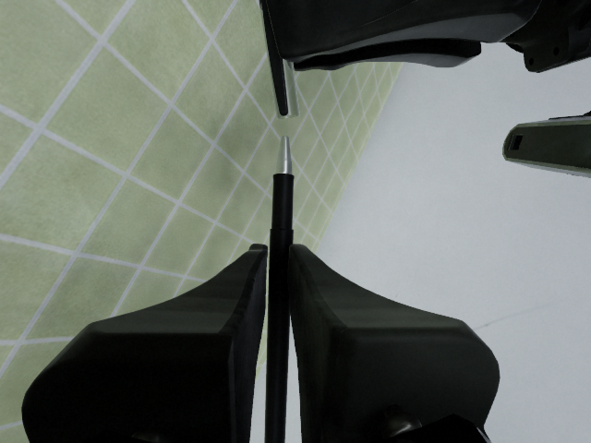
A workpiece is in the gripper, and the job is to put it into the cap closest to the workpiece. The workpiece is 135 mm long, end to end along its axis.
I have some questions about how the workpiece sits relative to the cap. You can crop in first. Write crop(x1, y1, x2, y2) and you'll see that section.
crop(210, 70, 350, 210)
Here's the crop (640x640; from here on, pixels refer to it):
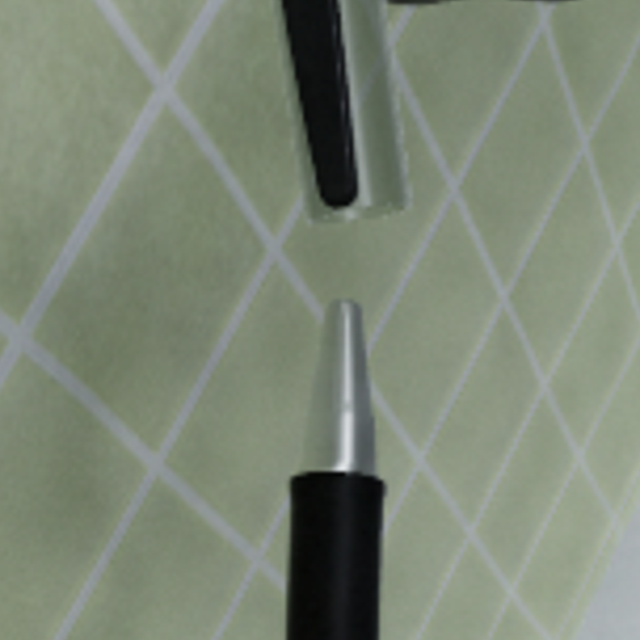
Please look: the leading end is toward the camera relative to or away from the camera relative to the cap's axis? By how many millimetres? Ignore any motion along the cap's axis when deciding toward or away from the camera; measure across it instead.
Hard to tell from this view: somewhere between 15.0 mm toward and 0.0 mm. I'd look again from closer, or from another side.
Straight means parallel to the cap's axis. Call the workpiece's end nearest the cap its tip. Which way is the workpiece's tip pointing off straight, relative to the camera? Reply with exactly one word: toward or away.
away
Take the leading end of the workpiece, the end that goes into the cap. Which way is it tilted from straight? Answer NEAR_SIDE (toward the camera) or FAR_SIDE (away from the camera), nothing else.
FAR_SIDE
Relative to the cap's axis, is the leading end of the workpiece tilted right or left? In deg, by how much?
Right, 10°
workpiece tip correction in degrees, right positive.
-10
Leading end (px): (343, 304)
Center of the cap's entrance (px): (358, 214)
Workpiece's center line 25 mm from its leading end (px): (333, 590)
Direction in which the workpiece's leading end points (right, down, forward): [0.03, -1.00, 0.01]
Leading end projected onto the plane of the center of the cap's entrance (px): (329, 212)
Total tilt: 19°
